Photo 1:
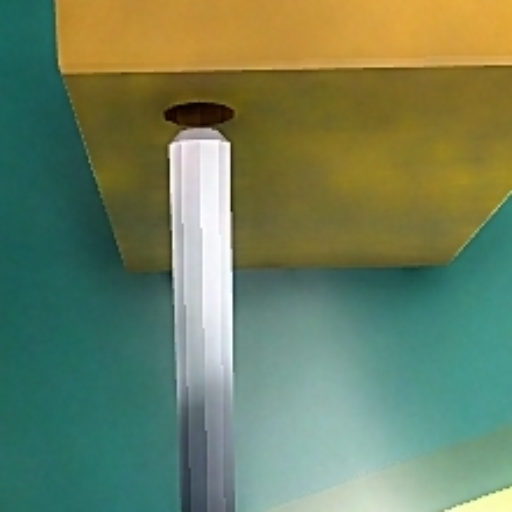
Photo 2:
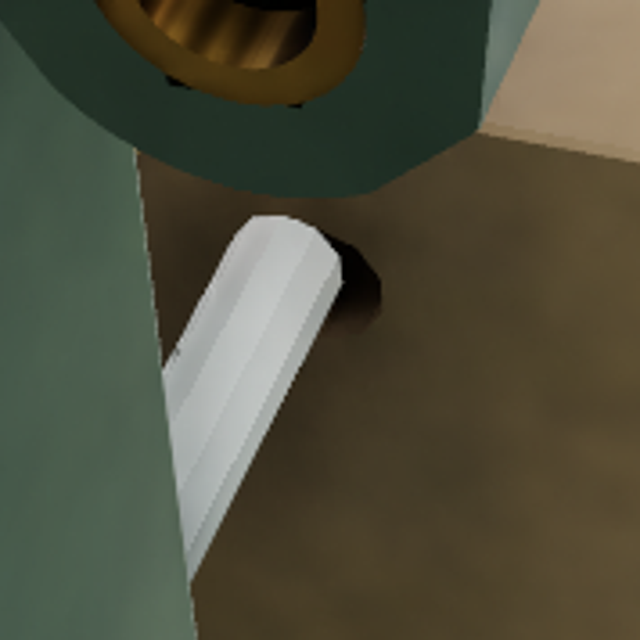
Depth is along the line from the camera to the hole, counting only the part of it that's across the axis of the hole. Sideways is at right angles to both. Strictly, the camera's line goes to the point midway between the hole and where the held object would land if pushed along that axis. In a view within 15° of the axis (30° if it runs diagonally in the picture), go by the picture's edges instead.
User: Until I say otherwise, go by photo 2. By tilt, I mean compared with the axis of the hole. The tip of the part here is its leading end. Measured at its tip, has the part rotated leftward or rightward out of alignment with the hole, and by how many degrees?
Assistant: Leftward, 3°
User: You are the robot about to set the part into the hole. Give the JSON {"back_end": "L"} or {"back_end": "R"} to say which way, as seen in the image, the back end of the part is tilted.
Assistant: {"back_end": "R"}
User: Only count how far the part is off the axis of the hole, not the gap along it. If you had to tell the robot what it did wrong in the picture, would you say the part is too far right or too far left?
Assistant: I'd say it's too far left.
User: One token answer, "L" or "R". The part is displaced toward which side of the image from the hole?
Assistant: L
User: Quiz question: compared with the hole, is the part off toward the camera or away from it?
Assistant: Toward it
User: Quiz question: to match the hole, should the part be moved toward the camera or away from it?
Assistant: Away from it
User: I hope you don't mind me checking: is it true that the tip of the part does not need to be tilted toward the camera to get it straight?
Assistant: Yes
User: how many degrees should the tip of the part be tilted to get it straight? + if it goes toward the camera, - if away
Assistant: -6°
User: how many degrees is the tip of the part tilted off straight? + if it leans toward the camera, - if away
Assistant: +6°
